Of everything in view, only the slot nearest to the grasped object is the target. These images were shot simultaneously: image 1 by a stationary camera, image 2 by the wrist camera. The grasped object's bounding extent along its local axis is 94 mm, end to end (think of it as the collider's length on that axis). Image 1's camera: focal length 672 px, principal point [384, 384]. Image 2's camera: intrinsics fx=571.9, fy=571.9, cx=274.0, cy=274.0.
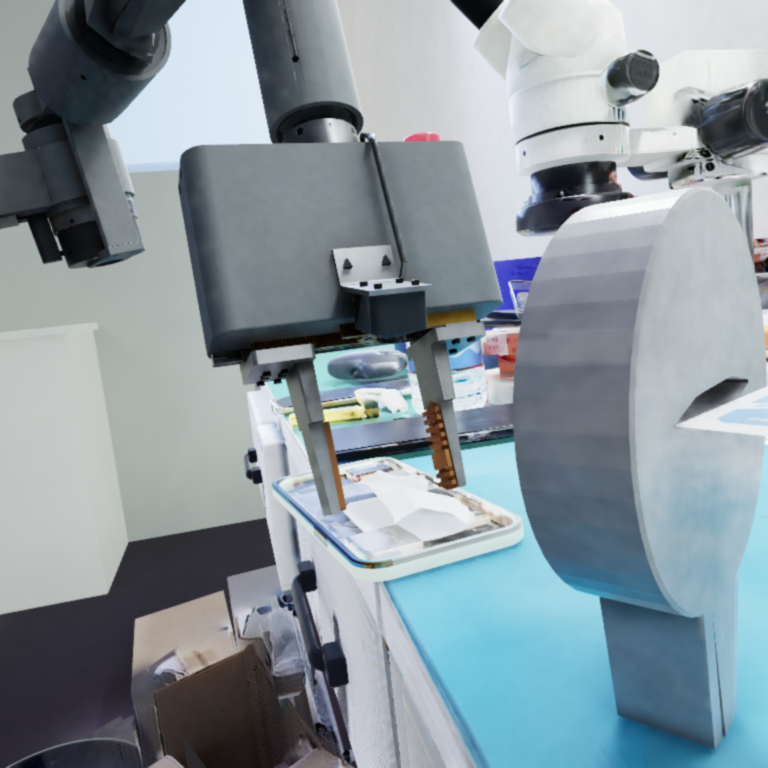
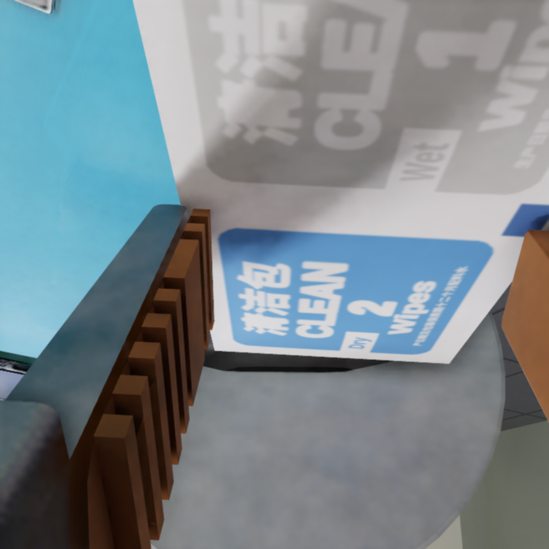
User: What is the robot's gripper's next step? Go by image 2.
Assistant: Tilt the grasped object's back end 8.2° left, pivoting on its leading end. Move the grasped object 9.2 mm left and 4.9 mm away from the camera. Then guide it straight in.
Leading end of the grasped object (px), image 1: [733, 401]
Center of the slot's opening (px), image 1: [715, 401]
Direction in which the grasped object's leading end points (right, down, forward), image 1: [-0.64, -0.06, 0.76]
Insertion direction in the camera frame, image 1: [-0.74, -0.01, 0.67]
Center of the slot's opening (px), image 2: [282, 356]
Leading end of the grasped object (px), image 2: [331, 356]
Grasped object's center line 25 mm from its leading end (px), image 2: [346, 297]
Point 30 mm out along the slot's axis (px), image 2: [259, 290]
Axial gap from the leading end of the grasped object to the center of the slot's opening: 6.0 mm
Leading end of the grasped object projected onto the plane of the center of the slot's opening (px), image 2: [332, 367]
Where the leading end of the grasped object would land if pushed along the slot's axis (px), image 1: [699, 400]

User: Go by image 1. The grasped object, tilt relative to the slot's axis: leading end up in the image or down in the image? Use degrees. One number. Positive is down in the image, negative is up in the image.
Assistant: -2.7

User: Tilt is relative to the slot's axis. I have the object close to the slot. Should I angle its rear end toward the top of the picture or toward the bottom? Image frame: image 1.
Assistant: Top
